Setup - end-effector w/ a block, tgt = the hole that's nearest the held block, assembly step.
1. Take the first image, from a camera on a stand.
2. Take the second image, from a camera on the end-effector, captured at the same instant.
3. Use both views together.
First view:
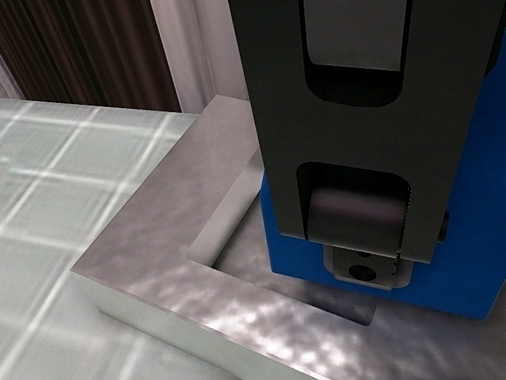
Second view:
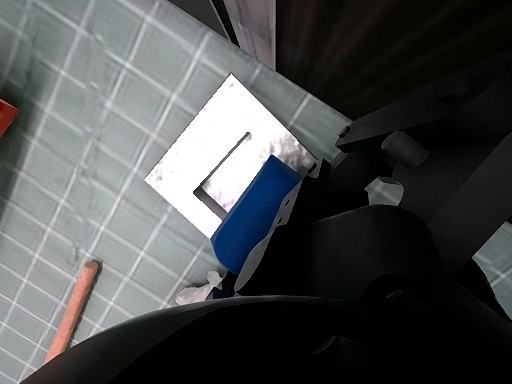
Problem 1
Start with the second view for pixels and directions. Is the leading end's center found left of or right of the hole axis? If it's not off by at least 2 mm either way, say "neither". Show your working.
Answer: Leading end at (279, 213), hole at (249, 192)
Gap along the axis ≈ 5.5 mm
Pushed straight in, it lands at (279, 210)
Its miss has a component of 32.7 px right
Scale that way ≈ 1.29 px/mm
Offset = 32.7 / 1.29 = 25.3 mm
Final answer: right
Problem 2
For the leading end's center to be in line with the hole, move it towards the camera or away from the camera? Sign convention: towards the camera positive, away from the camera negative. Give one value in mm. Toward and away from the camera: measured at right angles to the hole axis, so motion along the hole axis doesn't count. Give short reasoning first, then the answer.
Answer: The second view: leading end at (279, 213), hole at (249, 192)
The first view: leading end at (387, 214), hole at (307, 215)
Let g be the gap along the axis, d the offset away from the second view's camera, and s the offset to the right in the second view
s ≈ 25.4 mm
In the second view it looks 3.1 mm out along the axis: 0.24 g + 0.92 d - 0.3 s = 3.1
In the first view it looks -1.0 mm out along the axis: 0.63 g - 0.76 d + 0.13 s = -1.0
Solving: g = 5.5 mm, d = 10.2 mm
Final answer: 10.2
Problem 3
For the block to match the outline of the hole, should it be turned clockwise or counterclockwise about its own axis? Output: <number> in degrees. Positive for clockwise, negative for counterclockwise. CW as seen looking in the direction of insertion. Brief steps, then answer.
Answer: Across its leading end, its midline runs from (245, 188) to (313, 237)
Matched to the hole, that would run from (249, 184) to (309, 241)
So it's rolled about 8° counterclockwise
Final answer: 8
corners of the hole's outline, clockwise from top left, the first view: (265, 137), (423, 175), (369, 327), (183, 257)
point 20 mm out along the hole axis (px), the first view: (305, 176)
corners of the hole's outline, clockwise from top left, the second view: (248, 130), (311, 192), (251, 248), (191, 192)
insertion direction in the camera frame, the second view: [0.09, -0.21, 0.97]
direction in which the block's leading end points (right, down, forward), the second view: [0.09, -0.21, 0.97]
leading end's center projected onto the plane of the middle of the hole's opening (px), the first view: (386, 224)
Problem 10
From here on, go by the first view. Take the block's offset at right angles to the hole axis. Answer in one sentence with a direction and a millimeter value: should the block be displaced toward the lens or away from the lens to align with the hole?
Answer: It should be displaced 2.4 mm away from the lens.
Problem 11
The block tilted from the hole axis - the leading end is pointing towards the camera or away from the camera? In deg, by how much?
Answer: 0 degrees
